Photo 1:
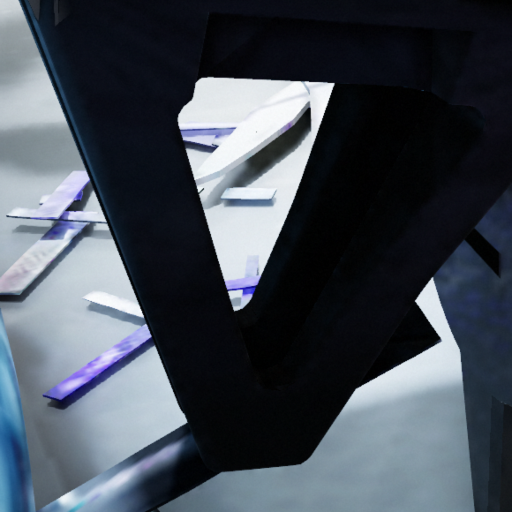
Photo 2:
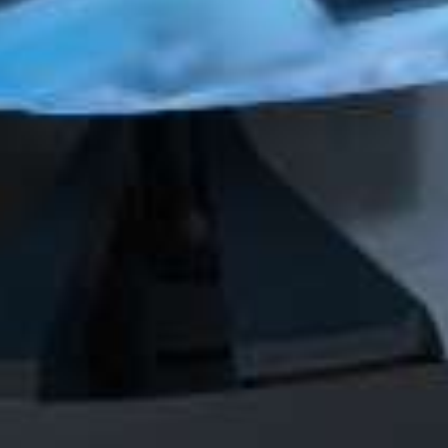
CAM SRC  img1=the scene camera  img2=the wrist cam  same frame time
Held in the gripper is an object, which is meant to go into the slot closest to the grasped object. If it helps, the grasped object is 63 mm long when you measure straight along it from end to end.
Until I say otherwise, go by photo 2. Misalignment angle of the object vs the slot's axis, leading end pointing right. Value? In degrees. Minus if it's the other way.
-2

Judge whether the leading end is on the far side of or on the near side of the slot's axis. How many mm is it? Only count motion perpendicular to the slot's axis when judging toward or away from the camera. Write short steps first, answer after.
Photo 2: leading end at (190, 283), slot at (201, 356)
Photo 1: leading end at (426, 315), slot at (476, 241)
Let g be the gap along the axis, d the offset away from photo 2's camera, and s the offset to the right in photo 2
s ≈ 0.3 mm
In photo 2 it looks 13.5 mm out along the axis: 0.68 g + 0.74 d = 13.5
In photo 1 it looks 9.4 mm across the axis (down is positive): 0.93 d - 0.38 s = 9.4
Solving: g = 8.7 mm, d = 10.2 mm
Answer: far side, 10.2 mm

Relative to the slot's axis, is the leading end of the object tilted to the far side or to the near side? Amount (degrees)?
near side, 20°

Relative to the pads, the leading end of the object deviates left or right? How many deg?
left, 1°

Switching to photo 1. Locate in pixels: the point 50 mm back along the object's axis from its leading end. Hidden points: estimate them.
(120, 492)

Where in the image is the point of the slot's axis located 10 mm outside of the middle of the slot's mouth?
(412, 254)

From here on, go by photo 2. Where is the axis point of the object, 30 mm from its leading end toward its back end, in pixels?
(171, 124)

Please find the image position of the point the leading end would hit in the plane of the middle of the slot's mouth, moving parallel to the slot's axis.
(196, 316)

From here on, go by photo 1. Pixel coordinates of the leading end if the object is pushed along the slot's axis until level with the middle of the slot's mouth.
(479, 303)
